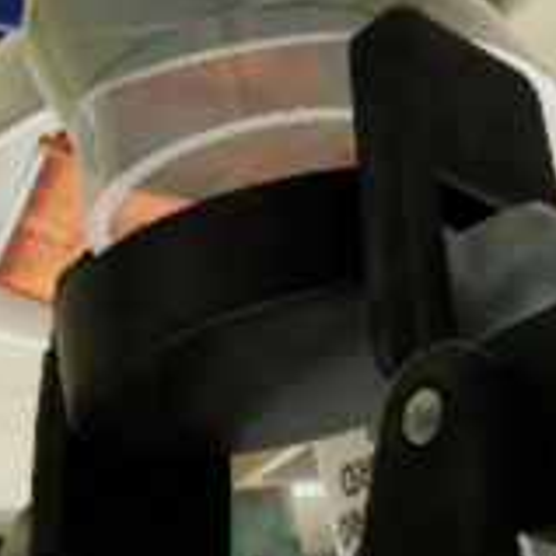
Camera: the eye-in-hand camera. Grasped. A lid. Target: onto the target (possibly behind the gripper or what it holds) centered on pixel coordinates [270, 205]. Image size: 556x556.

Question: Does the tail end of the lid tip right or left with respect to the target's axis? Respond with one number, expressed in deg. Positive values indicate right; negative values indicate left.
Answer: 0.4

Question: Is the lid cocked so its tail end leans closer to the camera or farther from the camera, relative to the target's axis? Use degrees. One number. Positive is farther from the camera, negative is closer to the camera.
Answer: 0.9

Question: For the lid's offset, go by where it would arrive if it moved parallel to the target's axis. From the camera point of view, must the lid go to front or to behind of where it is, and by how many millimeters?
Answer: To front, 1.8 mm

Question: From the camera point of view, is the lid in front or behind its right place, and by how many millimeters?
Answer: Behind, 1.8 mm

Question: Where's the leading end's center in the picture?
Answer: (287, 277)

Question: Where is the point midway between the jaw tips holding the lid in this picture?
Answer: (273, 157)

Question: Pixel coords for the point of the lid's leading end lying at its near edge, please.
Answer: (264, 179)

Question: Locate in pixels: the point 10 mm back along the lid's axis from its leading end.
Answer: (309, 367)

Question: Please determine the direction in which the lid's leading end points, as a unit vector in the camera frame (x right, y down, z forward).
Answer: [-0.21, -0.82, 0.52]

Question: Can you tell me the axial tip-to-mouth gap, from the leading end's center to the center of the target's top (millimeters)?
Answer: 7.9 mm

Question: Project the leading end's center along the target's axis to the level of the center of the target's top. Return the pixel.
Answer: (271, 212)

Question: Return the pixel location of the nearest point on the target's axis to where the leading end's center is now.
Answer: (285, 271)
